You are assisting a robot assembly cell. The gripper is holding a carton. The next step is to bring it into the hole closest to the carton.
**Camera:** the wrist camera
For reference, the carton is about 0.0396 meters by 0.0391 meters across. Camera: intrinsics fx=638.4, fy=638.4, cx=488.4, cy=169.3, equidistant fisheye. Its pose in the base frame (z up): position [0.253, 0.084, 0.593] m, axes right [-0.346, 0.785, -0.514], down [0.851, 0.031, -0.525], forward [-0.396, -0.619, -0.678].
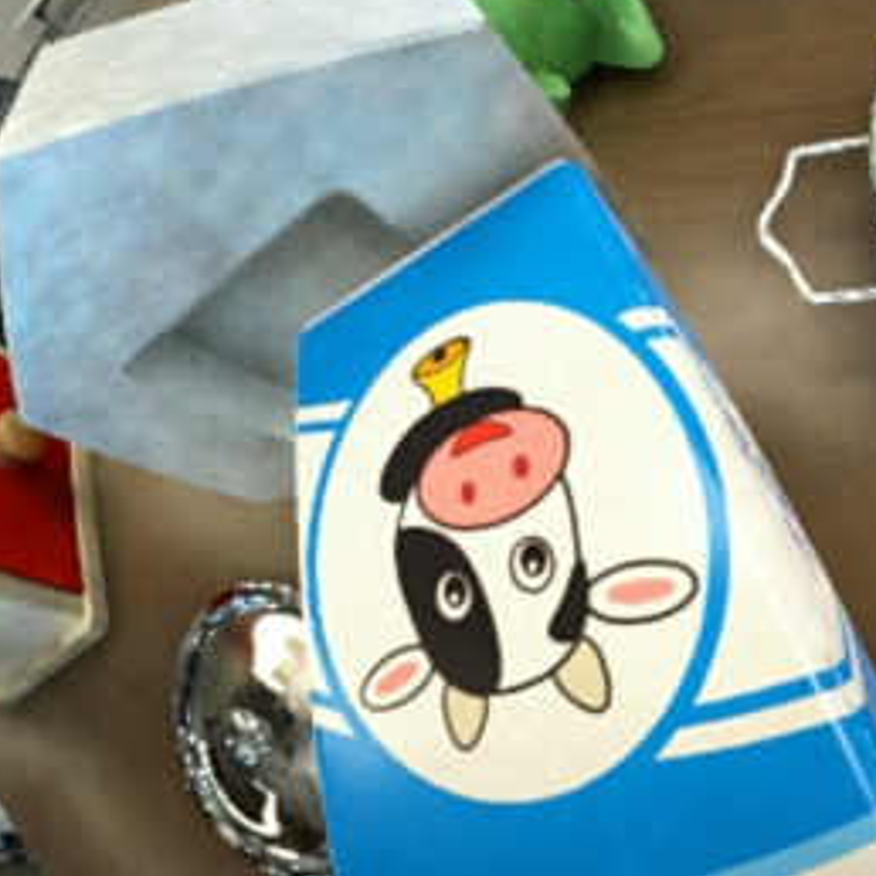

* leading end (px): (506, 327)
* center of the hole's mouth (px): (328, 353)
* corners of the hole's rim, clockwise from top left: (113, 371), (337, 181), (527, 325), (326, 453)
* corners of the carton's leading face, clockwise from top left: (291, 325), (563, 145), (684, 319), (468, 443)
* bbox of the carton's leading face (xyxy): [291, 145, 684, 443]
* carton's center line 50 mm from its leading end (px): (633, 718)
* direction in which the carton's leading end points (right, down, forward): [-0.20, -0.54, 0.82]
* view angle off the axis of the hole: 54.5°
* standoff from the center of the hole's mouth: 4.3 mm
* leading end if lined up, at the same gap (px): (334, 380)
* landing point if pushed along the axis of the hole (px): (495, 302)
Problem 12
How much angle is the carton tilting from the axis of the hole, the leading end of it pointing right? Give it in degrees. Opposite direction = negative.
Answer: 7.0
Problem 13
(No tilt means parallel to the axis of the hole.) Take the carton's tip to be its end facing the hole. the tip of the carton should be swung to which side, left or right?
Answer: left
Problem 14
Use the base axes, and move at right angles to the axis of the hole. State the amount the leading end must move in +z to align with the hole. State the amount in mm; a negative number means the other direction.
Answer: 11.2
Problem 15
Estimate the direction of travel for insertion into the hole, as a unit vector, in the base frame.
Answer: [-0.69, -0.73, 0.00]
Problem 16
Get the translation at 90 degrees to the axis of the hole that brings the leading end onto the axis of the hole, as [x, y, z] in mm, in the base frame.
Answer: [14.7, -13.9, 11.2]
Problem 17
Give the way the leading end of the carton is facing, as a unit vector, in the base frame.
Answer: [-0.71, -0.68, -0.17]
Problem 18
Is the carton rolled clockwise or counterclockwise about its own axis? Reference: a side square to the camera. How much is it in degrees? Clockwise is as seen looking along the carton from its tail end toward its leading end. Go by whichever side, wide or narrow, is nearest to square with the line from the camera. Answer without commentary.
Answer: counterclockwise, 20.8°
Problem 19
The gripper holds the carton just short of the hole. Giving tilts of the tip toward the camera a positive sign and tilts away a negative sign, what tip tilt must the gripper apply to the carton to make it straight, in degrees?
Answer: +7.4°
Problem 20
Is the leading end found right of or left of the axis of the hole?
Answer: right
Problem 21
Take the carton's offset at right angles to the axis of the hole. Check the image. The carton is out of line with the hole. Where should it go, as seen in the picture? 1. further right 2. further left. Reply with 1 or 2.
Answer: 2
